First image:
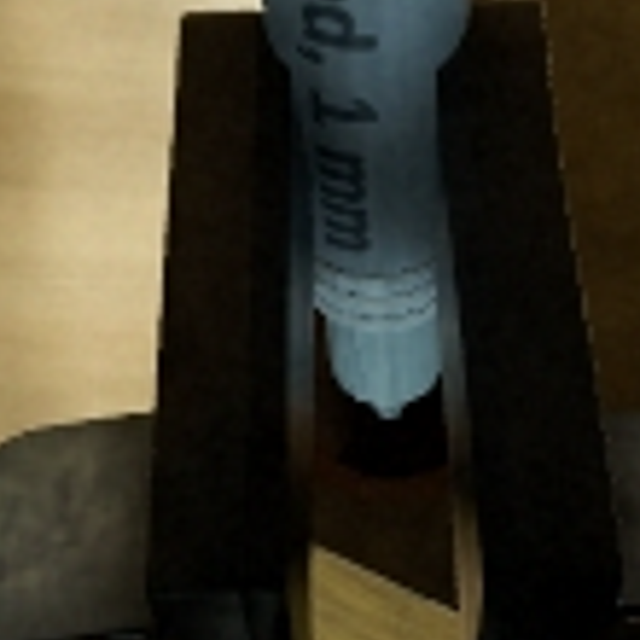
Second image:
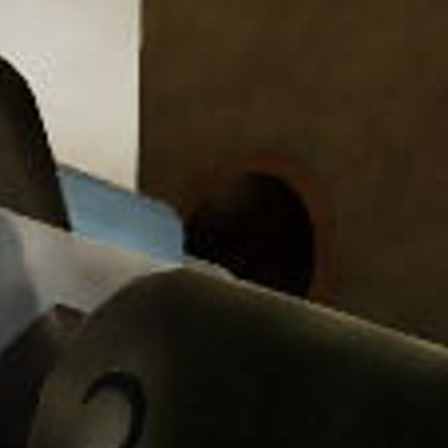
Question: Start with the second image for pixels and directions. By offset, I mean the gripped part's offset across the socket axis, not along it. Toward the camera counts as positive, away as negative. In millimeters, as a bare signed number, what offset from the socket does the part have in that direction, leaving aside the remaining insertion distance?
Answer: 2.1
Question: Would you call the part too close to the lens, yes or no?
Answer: Yes
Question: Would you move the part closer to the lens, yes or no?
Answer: No
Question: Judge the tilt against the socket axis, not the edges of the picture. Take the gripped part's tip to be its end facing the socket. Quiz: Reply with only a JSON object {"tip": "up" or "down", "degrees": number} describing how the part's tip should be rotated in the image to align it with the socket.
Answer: {"tip": "up", "degrees": 3}
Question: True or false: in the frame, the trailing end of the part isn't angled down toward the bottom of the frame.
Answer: True
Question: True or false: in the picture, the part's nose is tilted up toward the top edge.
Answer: False
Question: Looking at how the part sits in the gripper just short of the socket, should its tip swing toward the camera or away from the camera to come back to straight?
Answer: Its tip should swing 4° away from the camera.
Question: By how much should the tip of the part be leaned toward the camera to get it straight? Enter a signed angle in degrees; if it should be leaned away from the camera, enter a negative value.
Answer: -4°
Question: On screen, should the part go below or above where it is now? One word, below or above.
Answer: above
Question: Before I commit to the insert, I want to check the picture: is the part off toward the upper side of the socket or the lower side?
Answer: It's off toward the lower side in the picture.
